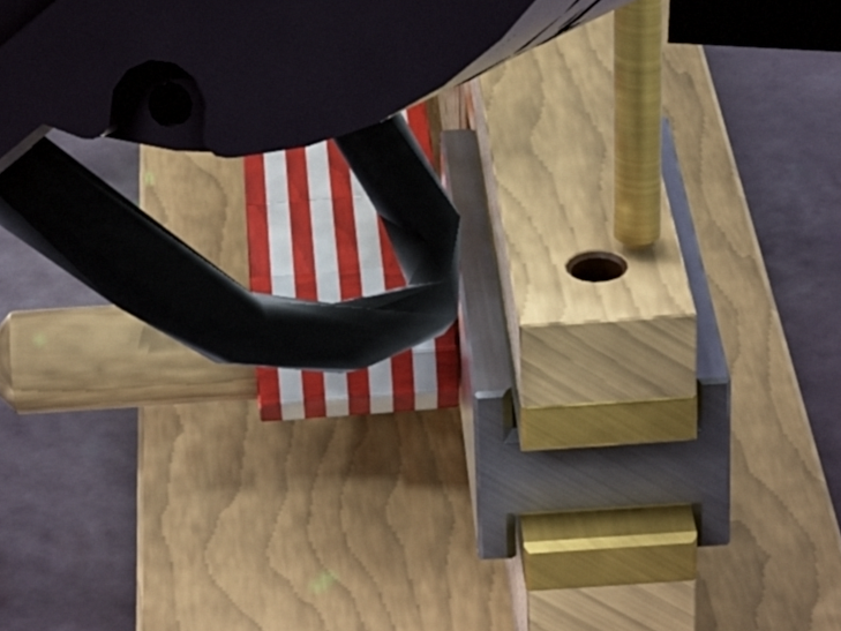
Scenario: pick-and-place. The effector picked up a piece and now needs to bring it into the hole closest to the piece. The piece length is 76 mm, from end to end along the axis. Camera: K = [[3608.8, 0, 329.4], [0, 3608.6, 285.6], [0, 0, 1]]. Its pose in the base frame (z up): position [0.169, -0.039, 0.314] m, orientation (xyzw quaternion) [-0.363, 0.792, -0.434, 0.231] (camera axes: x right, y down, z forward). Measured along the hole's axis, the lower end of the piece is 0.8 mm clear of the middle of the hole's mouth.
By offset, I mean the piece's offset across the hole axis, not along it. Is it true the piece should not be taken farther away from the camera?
Yes

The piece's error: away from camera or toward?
Away from the camera.

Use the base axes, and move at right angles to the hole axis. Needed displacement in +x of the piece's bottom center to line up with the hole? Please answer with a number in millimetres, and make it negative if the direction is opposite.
1

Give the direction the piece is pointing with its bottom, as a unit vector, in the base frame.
[-0.03, 0.05, -1.00]

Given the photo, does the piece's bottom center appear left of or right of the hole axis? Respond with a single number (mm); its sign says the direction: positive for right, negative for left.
5

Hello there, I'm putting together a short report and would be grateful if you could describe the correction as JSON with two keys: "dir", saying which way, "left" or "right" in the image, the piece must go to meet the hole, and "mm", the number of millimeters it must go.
{"dir": "left", "mm": 5}

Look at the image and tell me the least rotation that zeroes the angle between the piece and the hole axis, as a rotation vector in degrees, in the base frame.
[-3, -2, 0]

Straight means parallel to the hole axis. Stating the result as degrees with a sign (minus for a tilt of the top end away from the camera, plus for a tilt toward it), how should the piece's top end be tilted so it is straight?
+3°

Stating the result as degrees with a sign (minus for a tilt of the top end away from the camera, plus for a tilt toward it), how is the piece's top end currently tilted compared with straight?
-3°

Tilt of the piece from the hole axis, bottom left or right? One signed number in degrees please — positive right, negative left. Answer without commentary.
-1
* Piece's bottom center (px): (636, 243)
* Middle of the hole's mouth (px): (596, 265)
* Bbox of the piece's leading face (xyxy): [612, 233, 660, 254]
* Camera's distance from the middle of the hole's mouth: 45.4 cm
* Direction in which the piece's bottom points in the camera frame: [0.03, 0.88, 0.47]
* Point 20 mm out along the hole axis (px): (594, 125)
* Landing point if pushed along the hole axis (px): (636, 249)
